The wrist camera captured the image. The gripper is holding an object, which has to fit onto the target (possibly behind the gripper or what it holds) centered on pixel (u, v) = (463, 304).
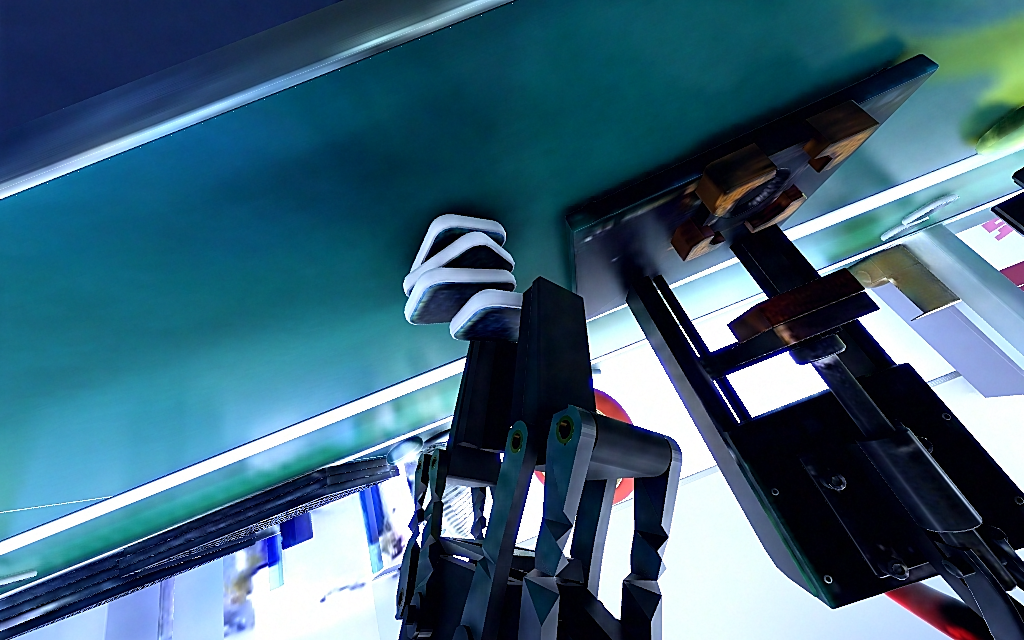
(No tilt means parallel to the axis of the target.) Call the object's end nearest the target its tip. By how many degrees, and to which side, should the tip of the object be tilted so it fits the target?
10° to the left
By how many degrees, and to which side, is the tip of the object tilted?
10° to the right
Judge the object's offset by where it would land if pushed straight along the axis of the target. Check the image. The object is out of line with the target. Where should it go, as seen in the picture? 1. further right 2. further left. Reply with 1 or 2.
2
